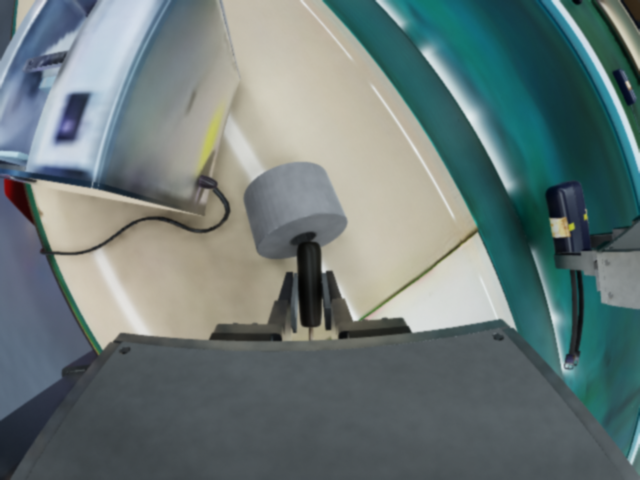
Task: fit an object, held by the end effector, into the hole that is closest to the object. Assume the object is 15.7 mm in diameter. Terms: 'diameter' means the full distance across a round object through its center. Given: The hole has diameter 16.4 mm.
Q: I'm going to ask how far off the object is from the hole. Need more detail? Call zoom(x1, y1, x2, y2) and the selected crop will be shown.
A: zoom(240, 210, 380, 350)
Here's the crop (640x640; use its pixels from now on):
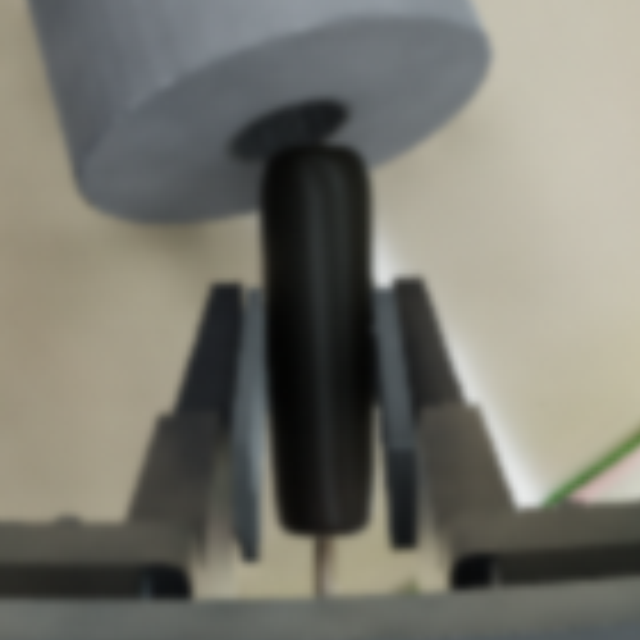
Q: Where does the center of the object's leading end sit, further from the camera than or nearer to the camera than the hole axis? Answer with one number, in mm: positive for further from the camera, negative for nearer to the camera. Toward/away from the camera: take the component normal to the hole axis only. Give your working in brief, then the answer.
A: Leading end at (314, 148), hole at (289, 131)
Gap along the axis ≈ 2.7 mm
Pushed straight in, it lands at (308, 131)
Its miss has a component of 6.6 px further from the camera
Scale that way ≈ 2.64 px/mm
Offset = 6.6 / 2.64 = 2.5 mm
Answer: +2.5
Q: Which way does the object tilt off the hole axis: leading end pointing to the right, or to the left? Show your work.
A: Leading end at (314, 148)
50 mm back along its center line: (324, 510)
If it were straight, that would be at (438, 490)
The difference has a component of 117.3 px to the left
At about 7.52 px/mm, that's 117.3 / 7.52 = 15.6 mm
Its back end leans asin(15.6 / 50) = 18° that way, so its leading end points to the right
Answer: Right
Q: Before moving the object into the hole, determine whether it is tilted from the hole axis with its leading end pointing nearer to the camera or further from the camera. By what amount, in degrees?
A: 12° nearer
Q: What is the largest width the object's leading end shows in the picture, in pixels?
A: 96
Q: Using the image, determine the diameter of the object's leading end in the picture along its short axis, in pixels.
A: 14
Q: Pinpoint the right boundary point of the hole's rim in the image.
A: (346, 111)
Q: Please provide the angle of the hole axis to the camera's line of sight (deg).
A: 68
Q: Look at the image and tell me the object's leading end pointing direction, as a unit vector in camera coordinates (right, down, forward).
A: [-0.03, -0.99, 0.16]
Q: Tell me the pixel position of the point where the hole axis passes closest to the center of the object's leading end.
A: (295, 148)
